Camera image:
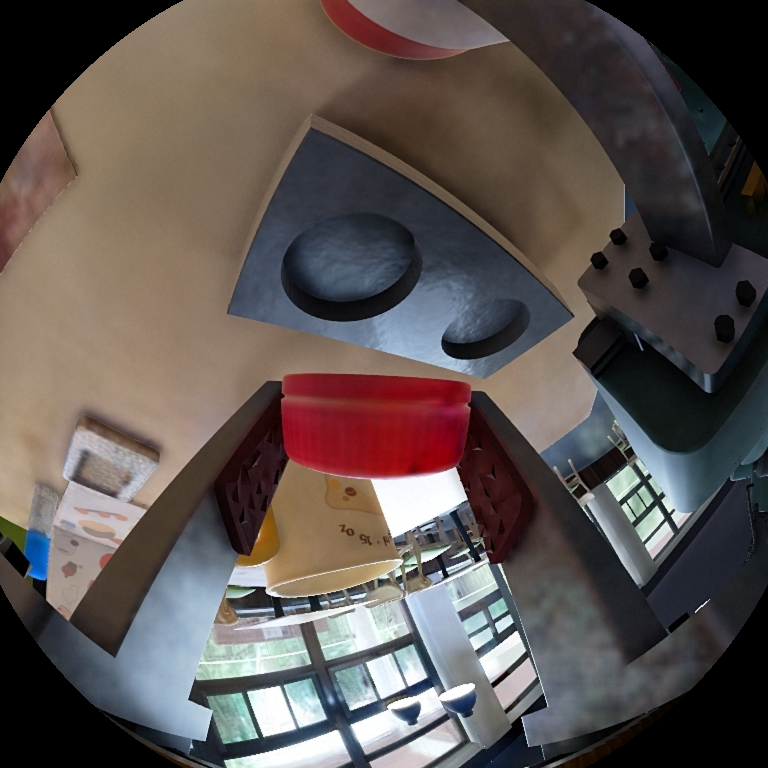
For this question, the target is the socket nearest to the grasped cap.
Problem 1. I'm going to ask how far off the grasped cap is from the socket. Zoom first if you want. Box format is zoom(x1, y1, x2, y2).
zoom(180, 70, 580, 470)
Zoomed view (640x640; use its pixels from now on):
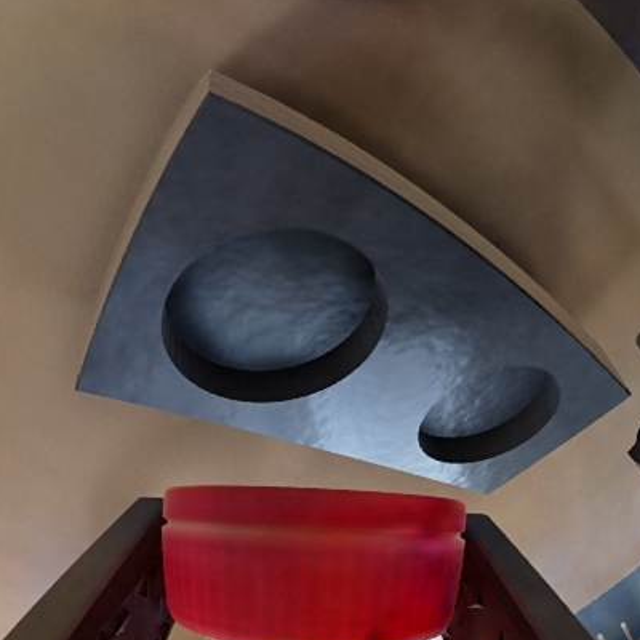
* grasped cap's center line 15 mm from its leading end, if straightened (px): [336, 599]
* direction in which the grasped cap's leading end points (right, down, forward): [0.05, -1.00, 0.03]
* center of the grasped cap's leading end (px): [315, 497]
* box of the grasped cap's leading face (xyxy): [164, 485, 465, 504]
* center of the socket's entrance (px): [276, 327]
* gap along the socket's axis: 39 mm
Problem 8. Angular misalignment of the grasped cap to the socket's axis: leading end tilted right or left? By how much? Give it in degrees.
right, 14 degrees
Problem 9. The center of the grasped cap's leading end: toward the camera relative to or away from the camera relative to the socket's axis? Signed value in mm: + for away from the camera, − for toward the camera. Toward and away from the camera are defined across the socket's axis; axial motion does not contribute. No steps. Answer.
-2
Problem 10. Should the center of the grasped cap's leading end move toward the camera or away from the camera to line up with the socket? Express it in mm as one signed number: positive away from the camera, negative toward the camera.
2
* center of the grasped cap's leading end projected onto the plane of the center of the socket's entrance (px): [279, 318]
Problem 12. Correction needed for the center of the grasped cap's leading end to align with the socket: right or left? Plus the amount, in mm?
left, 1 mm
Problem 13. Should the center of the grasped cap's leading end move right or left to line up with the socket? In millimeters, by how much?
left, 1 mm
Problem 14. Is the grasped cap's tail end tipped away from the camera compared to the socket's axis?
yes
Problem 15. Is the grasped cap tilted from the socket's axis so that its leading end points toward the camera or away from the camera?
toward
